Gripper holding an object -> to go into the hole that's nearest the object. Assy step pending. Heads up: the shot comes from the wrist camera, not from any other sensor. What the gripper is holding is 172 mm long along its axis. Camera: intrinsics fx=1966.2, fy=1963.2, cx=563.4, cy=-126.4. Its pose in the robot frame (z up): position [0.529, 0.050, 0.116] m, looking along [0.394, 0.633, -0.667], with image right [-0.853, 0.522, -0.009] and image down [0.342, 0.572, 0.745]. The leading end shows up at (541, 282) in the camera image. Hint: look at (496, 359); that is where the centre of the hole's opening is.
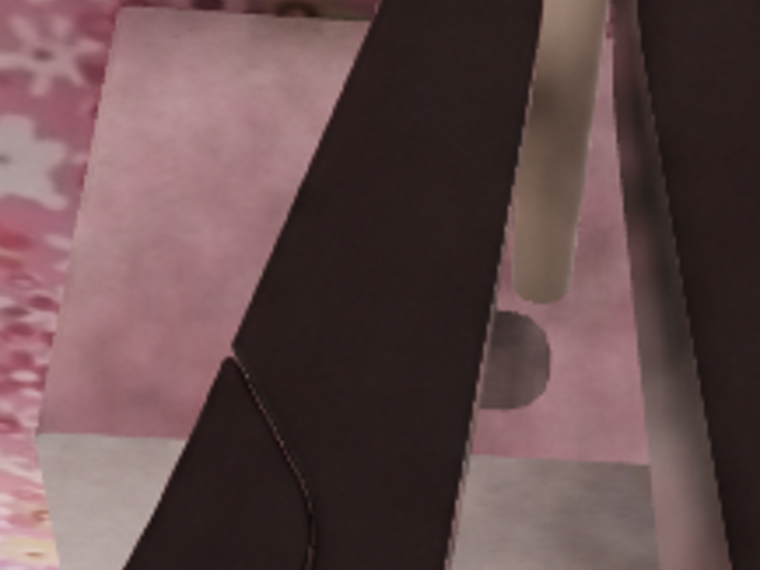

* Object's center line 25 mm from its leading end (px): (560, 86)
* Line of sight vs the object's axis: 30 deg
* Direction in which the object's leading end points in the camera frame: [-0.06, 0.67, 0.74]
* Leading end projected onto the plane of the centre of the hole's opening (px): (517, 396)
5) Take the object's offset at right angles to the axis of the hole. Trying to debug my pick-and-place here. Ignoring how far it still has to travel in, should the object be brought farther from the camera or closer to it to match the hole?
Farther
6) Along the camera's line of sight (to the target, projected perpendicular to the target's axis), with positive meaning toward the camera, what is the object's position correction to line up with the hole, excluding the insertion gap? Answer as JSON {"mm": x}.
{"mm": -2.9}
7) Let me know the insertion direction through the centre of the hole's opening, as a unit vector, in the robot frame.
[0.61, 0.79, 0.00]
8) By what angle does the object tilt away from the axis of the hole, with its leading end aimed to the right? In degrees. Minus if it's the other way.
3
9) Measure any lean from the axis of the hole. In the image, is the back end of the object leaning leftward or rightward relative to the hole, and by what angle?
Leftward, 3°
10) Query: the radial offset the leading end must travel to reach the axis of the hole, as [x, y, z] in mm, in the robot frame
[1.5, -1.1, -3.2]
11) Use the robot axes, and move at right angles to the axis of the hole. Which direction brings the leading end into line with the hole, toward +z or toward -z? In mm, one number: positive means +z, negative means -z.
-3.2
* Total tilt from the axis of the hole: 3 deg
